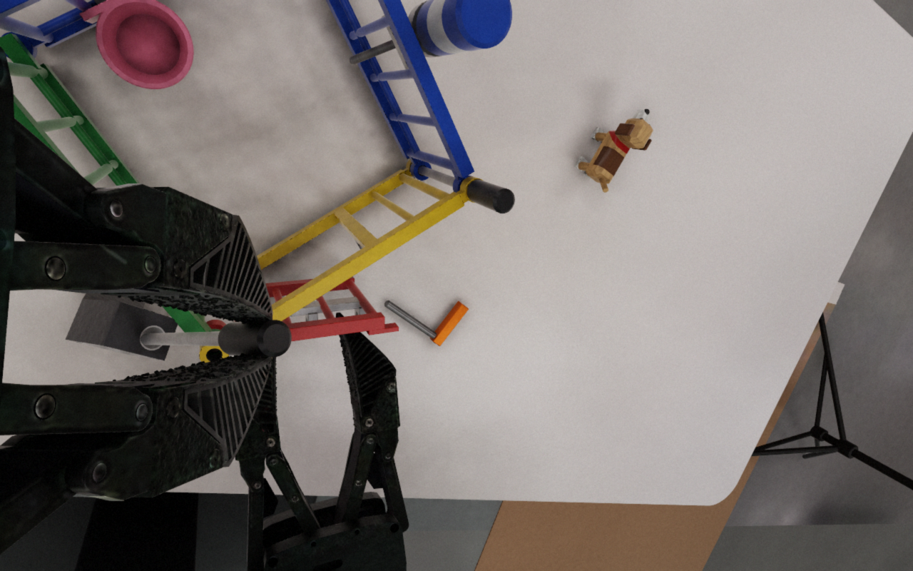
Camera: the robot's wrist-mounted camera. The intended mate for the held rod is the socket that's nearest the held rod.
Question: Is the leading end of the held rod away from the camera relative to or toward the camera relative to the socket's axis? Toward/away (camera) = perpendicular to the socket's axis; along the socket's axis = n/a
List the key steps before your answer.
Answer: Leading end at x=143, y=339, socket at x=152, y=337
Gap along the axis ≈ 0.9 mm
Pushed straight in, it lands at x=142, y=339
Its miss has a component of 9.8 px toward the camera
Scale that way ≈ 1.9 px/mm
Offset = 9.8 / 1.9 = 5.2 mm
Final answer: toward

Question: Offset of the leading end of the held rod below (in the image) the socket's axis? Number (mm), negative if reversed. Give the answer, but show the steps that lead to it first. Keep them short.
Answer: Leading end at x=143, y=339, socket at x=152, y=337
Gap along the axis ≈ 0.9 mm
Pushed straight in, it lands at x=142, y=339
Its miss has a component of 2.4 px down in the image
Scale that way ≈ 1.88 px/mm
Offset = 2.4 / 1.88 = 1.3 mm
Final answer: 1.3

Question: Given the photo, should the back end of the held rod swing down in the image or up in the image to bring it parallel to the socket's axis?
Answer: down

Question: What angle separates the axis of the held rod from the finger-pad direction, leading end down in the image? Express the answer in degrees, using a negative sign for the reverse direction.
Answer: 0

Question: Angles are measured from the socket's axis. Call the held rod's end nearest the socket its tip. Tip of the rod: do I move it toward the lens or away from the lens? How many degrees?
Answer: Toward the lens, 10°

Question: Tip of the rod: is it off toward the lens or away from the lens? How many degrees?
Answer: Away from the lens, 10°
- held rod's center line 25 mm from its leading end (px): x=159, y=339
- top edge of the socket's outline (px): x=155, y=327
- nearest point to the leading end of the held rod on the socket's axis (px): x=153, y=338
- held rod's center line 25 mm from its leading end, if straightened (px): x=167, y=342
